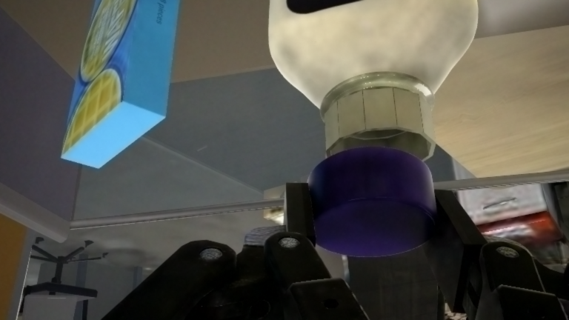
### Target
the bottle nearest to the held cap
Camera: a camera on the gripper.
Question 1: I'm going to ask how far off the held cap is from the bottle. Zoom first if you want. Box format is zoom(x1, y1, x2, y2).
zoom(270, 50, 530, 310)
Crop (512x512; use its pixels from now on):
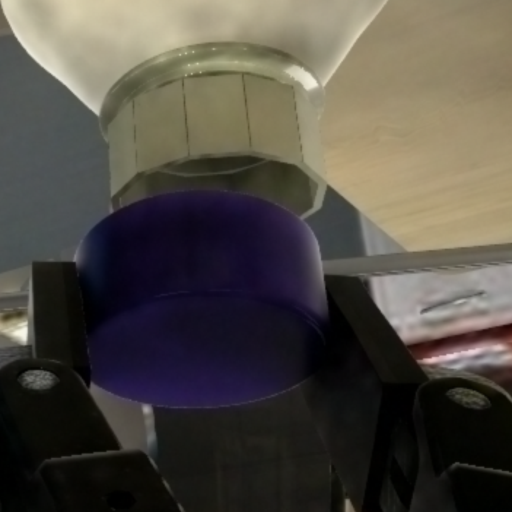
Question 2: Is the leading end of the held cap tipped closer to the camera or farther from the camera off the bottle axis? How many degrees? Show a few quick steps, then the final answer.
Leading end at (192, 261)
10 mm back along its center line: (196, 314)
If it were straight, that would be at (197, 318)
The difference has a component of 3.1 px closer to the camera
At about 2.11 px/mm, that's 3.1 / 2.11 = 1.5 mm
Its rear end leans asin(1.5 / 10) = 9° that way, so its leading end points farther from the camera
Final answer: Farther, 9 degrees
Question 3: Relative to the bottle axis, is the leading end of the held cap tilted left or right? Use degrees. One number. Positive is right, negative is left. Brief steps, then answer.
Leading end at (192, 261)
10 mm back along its center line: (196, 314)
If it were straight, that would be at (197, 318)
The difference has a component of 0.2 px left
At about 6.29 px/mm, that's 0.2 / 6.29 = 0.0 mm
Its rear end leans asin(0.0 / 10) = 0° that way
Final answer: 0
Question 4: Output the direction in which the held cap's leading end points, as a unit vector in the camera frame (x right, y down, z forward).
[0.02, -0.83, 0.56]
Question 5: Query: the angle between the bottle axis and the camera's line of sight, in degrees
64 degrees
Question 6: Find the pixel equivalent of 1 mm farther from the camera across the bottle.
2.6
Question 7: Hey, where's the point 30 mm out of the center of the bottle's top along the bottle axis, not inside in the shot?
(234, 375)
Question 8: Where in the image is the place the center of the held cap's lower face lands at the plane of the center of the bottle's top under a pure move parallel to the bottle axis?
(187, 205)
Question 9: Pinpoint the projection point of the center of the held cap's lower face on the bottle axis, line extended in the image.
(222, 259)
